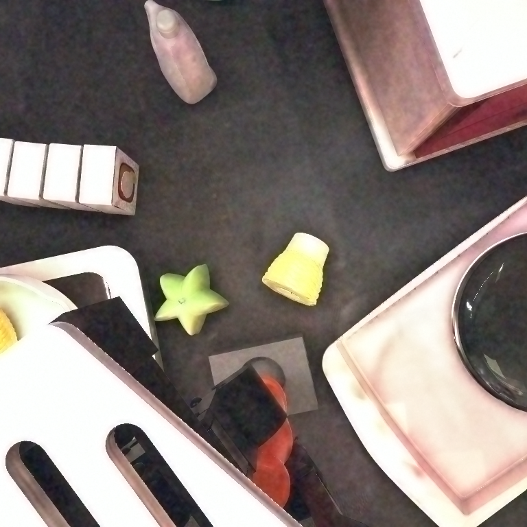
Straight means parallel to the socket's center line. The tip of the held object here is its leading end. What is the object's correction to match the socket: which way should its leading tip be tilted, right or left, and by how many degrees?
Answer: Right, 4.3 degrees
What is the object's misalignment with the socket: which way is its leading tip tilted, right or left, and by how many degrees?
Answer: Left, 4.3 degrees
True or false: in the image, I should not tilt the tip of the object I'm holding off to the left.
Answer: True
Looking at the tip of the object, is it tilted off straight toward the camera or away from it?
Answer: Toward
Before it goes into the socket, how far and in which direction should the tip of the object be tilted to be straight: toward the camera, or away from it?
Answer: 3.3° away from the camera
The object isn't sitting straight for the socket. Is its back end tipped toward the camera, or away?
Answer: Away
